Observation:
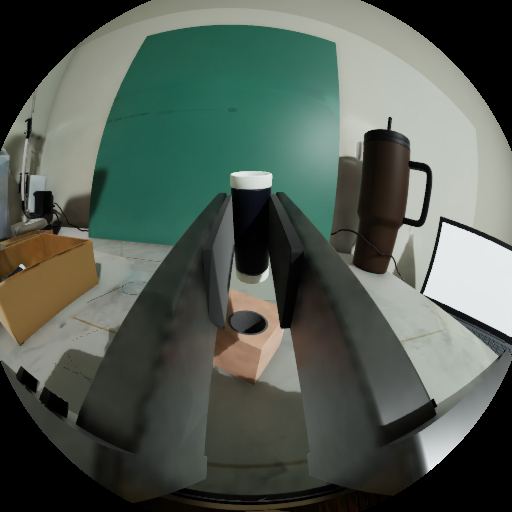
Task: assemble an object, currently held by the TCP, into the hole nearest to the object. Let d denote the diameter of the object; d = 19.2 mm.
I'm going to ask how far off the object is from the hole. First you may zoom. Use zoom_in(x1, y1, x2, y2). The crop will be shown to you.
zoom_in(130, 140, 380, 390)
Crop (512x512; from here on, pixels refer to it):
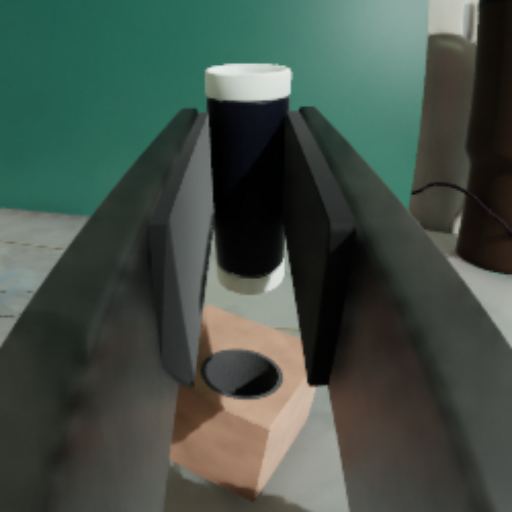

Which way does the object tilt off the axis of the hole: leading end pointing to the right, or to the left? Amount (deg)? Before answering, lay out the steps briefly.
Leading end at (250, 274)
50 mm back along its center line: (248, 97)
If it were straight, that would be at (273, 95)
The difference has a component of 23.1 px to the left
At about 4.12 px/mm, that's 23.1 / 4.12 = 5.6 mm
Its back end leans asin(5.6 / 50) = 6° that way, so its leading end points to the right
=> 6 deg right

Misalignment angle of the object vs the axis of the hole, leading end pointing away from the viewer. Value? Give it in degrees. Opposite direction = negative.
+14

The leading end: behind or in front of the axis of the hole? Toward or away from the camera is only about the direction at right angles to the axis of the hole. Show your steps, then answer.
Leading end at (250, 274), hole at (242, 372)
Gap along the axis ≈ 24.7 mm
Pushed straight in, it lands at (241, 345)
Its miss has a component of 26.8 px away from the viewer
Scale that way ≈ 1.94 px/mm
Offset = 26.8 / 1.94 = 13.8 mm
=> Behind

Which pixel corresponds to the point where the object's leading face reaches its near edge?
(248, 296)

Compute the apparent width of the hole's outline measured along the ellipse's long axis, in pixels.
73

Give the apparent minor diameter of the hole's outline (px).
44

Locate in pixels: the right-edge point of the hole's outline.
(278, 376)

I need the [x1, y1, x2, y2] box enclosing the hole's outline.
[205, 351, 278, 396]

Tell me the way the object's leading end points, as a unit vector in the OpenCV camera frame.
[0.00, 0.85, 0.53]

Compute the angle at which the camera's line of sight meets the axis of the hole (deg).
52

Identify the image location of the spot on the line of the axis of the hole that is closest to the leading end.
(252, 296)

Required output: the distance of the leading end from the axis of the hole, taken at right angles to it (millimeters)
13.9
